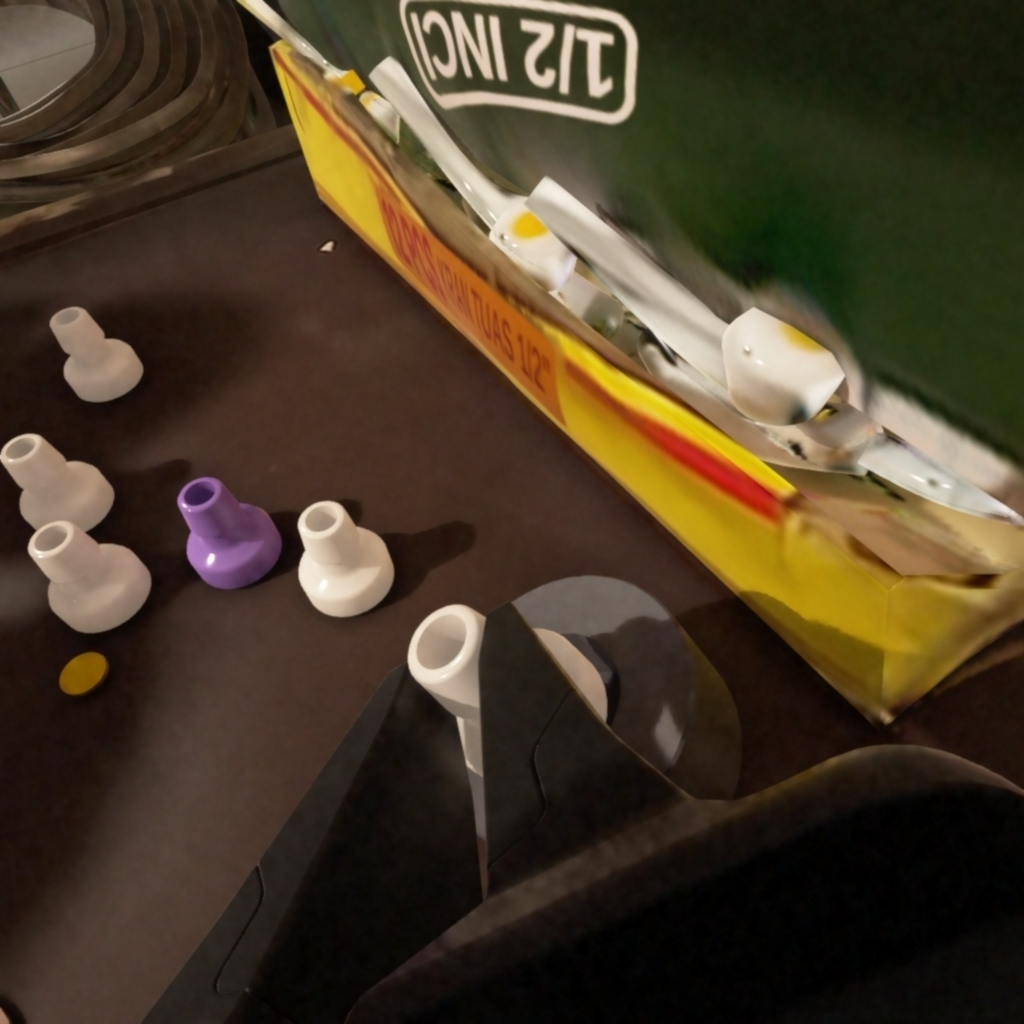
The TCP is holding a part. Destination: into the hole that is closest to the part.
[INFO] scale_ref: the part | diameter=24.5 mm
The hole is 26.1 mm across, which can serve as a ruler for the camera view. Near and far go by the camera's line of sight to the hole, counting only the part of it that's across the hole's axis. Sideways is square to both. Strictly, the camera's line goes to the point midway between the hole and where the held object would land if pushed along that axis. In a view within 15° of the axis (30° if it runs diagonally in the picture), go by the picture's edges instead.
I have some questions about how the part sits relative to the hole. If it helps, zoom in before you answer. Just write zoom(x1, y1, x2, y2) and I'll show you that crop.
zoom(390, 500, 790, 900)
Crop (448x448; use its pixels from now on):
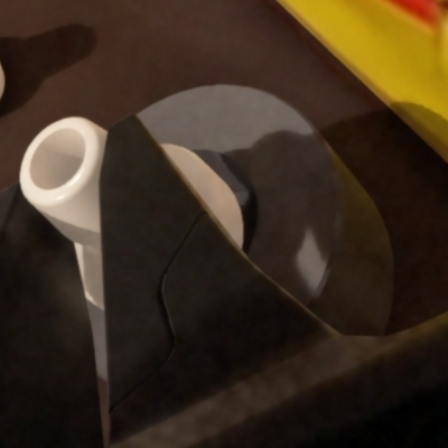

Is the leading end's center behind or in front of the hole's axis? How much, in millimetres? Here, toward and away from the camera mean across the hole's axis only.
In front, 7 mm
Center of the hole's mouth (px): (182, 223)
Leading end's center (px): (167, 245)
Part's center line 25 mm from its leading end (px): (72, 170)
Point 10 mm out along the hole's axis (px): (151, 196)
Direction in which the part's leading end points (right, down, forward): [0.51, 0.56, 0.65]
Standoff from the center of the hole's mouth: 9 mm
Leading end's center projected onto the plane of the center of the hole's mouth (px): (197, 267)
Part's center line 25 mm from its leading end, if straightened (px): (69, 168)
